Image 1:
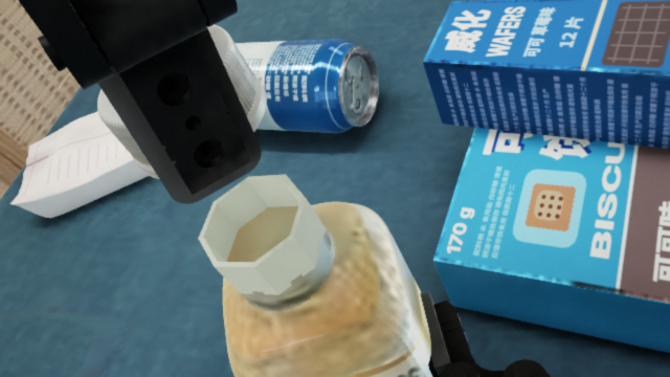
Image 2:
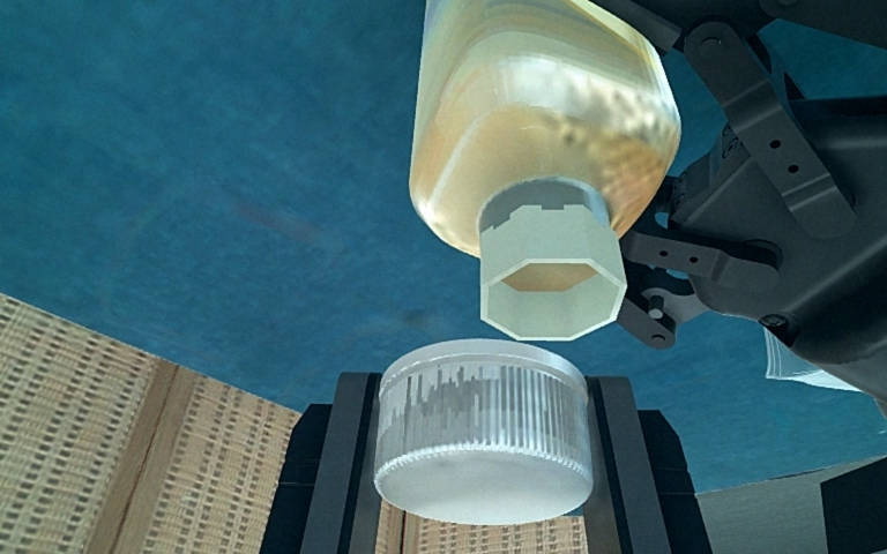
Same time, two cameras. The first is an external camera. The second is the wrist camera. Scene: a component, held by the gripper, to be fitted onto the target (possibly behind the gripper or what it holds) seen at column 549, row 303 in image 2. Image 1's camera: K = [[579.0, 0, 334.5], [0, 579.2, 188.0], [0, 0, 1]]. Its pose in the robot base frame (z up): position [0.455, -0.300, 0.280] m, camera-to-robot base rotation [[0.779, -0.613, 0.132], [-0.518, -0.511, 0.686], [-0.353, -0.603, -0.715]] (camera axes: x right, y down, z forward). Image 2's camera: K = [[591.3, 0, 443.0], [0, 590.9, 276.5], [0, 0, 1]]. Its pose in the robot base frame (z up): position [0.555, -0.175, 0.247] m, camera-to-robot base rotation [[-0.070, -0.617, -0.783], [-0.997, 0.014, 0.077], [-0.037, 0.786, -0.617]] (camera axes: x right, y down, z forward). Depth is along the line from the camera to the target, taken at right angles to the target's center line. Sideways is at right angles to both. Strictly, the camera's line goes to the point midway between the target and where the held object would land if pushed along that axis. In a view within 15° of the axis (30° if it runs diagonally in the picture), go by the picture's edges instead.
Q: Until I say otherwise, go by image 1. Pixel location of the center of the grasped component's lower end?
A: (200, 123)

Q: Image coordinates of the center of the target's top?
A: (250, 218)

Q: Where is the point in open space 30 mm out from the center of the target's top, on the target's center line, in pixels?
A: (190, 143)

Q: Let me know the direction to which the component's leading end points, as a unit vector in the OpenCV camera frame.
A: [0.35, 0.61, 0.71]

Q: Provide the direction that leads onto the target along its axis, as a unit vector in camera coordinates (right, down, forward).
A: [0.35, 0.60, 0.72]

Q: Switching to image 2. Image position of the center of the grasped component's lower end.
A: (482, 393)

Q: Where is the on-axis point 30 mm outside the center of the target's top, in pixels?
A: (562, 441)

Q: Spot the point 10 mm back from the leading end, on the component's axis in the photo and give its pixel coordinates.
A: (482, 446)

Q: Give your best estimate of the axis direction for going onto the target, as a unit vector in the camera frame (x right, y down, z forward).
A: [0.04, -0.79, 0.62]

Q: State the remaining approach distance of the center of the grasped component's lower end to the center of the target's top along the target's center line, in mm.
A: 23.2 mm

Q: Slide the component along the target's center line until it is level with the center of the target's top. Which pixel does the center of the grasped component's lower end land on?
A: (481, 290)

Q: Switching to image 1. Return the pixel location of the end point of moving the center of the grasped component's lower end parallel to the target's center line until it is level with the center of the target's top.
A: (243, 180)

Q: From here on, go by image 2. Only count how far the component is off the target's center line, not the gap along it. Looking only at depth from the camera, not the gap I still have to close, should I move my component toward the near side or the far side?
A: Toward the far side.

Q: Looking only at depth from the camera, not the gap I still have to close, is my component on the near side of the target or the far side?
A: It's on the near side.

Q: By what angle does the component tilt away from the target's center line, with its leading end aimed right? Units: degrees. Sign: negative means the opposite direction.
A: +0.3
